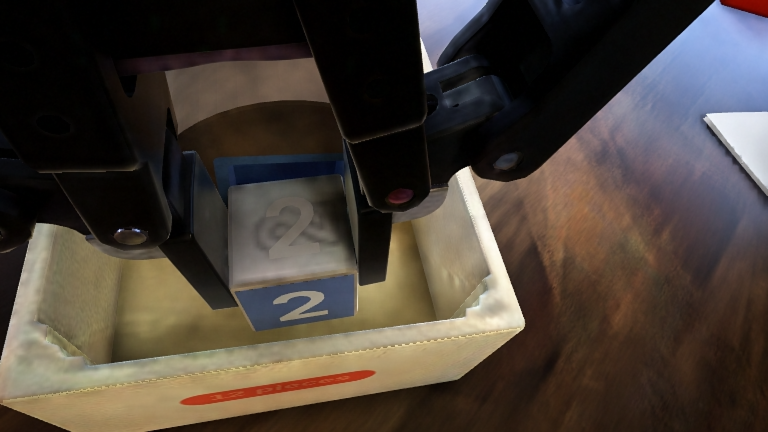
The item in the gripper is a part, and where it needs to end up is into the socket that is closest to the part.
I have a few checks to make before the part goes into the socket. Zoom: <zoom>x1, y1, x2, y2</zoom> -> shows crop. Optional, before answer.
<zoom>190, 120, 430, 360</zoom>
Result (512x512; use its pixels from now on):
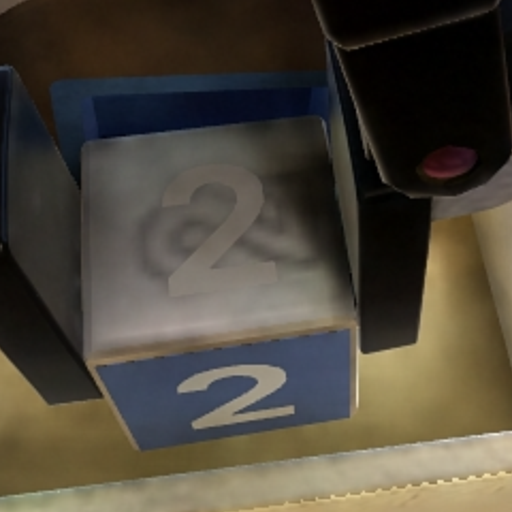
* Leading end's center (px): [216, 188]
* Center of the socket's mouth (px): [216, 166]
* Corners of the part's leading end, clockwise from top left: [78, 136], [323, 108], [327, 230], [125, 257]
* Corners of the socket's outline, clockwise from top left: [78, 95], [348, 85], [323, 220], [101, 236]
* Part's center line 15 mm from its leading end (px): [226, 286]
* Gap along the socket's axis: 2 mm
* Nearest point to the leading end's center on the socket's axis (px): [218, 178]
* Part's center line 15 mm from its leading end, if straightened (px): [227, 286]
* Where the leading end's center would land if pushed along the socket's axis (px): [215, 176]
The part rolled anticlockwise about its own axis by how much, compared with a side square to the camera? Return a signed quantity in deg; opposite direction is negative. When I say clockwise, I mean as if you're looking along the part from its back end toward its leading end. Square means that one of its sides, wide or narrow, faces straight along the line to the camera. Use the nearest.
3.4
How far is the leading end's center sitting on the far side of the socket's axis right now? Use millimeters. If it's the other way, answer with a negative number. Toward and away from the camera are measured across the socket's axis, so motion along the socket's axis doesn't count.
2
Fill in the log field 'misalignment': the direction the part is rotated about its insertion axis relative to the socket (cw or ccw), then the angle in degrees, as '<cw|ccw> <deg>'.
ccw 7.1
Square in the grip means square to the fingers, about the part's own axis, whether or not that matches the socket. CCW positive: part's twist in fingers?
-1.8°
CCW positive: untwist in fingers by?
+1.8°
